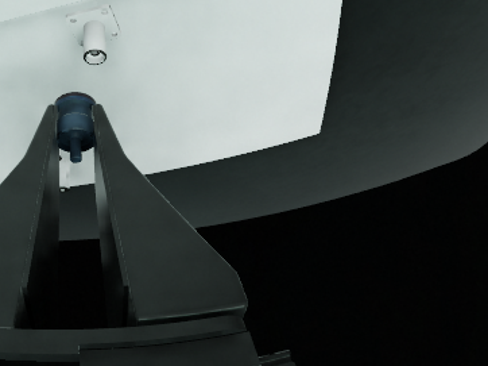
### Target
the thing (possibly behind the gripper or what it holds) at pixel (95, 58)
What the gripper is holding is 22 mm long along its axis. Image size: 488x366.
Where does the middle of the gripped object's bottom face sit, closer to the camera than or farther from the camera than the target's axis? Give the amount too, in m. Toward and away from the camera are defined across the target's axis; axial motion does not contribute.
Farther, 0.001 m
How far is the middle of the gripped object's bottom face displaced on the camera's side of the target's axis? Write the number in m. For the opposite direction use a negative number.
-0.001
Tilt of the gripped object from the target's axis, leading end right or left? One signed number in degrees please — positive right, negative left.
-1
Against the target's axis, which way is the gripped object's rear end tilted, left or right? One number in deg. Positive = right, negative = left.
1
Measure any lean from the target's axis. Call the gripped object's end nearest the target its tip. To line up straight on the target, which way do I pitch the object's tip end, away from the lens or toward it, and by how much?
Toward the lens, 7°
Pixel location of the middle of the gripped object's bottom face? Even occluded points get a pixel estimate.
(75, 105)
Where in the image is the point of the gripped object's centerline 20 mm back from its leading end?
(75, 155)
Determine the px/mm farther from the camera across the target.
1.8
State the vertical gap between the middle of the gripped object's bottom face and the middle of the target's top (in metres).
0.020 m
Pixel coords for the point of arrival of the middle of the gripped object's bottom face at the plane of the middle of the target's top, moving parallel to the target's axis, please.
(75, 59)
